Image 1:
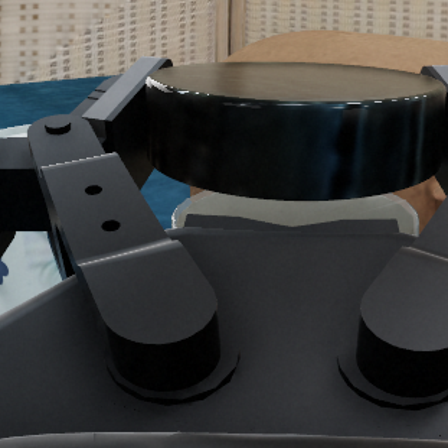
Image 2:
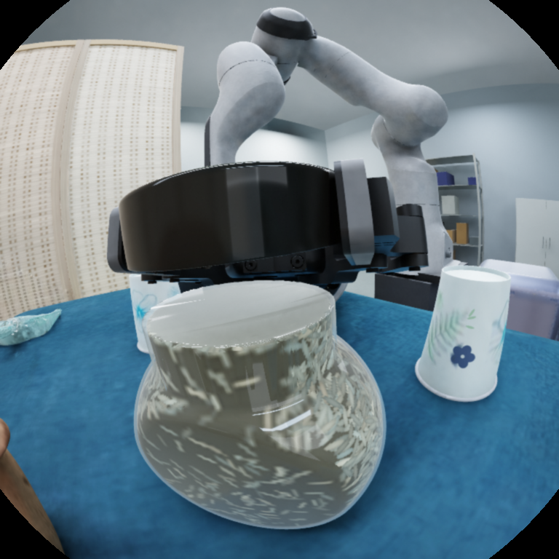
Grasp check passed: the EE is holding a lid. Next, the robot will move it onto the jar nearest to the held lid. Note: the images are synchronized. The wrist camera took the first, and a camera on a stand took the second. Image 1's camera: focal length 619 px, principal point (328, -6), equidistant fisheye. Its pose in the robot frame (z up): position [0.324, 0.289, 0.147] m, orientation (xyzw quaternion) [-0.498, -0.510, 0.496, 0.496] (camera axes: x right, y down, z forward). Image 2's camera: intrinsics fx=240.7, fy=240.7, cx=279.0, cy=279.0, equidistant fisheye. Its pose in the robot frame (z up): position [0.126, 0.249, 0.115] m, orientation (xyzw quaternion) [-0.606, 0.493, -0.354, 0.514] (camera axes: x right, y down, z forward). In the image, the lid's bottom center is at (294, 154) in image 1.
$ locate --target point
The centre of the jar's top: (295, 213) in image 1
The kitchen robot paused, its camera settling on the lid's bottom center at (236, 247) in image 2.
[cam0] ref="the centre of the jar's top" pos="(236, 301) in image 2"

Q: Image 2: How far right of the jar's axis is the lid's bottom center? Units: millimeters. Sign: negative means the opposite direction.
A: 2
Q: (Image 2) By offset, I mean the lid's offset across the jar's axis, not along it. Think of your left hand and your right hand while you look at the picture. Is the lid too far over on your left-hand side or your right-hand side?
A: It's too far over on the right-hand side.
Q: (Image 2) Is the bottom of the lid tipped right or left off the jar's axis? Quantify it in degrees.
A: 2° right
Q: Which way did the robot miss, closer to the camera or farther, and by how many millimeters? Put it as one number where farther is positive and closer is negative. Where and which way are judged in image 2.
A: +4 mm
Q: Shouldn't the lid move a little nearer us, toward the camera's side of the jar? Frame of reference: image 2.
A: Yes
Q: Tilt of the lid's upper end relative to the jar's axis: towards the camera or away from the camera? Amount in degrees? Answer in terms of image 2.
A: 0°
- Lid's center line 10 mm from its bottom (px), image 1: (295, 110)
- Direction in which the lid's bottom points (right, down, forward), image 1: [-0.03, 1.00, 0.00]
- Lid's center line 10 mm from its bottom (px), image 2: (232, 214)
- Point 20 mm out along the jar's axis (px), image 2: (228, 233)
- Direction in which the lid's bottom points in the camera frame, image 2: [0.10, 0.97, 0.23]
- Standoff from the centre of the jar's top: 16 mm
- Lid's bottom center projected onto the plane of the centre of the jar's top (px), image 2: (241, 296)
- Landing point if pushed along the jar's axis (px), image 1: (294, 219)
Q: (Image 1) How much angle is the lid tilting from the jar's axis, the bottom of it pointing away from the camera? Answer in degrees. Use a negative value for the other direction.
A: -1
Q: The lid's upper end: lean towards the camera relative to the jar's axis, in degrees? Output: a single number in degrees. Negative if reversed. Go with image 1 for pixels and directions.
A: -1
